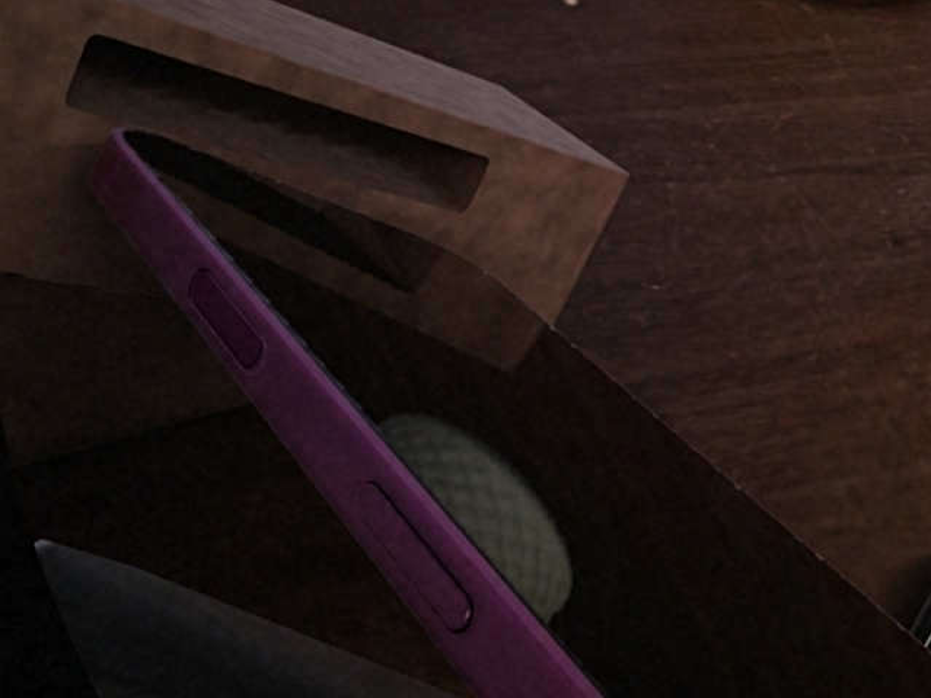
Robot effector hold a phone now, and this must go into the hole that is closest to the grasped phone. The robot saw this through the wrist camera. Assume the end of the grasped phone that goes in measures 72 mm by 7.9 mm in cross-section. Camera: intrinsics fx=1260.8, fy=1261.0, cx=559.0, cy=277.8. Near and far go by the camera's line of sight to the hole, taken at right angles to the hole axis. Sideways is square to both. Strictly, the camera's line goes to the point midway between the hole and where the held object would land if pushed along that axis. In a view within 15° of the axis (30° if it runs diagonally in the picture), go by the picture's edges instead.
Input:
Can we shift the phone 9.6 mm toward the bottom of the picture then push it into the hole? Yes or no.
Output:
No. That move goes the wrong way. Turn the phone 6° anticlockwise, as seen from its tail end. Move the phone 9.6 mm toward the top of the picture. Then guide it straight in.

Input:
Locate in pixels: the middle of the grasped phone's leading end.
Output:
(292, 211)

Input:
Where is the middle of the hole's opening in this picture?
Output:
(303, 135)

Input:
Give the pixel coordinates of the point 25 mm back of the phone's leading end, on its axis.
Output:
(368, 286)

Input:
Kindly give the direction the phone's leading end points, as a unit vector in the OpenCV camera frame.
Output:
[-0.56, -0.45, 0.69]

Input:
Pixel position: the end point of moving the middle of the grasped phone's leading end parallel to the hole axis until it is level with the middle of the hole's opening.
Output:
(258, 176)
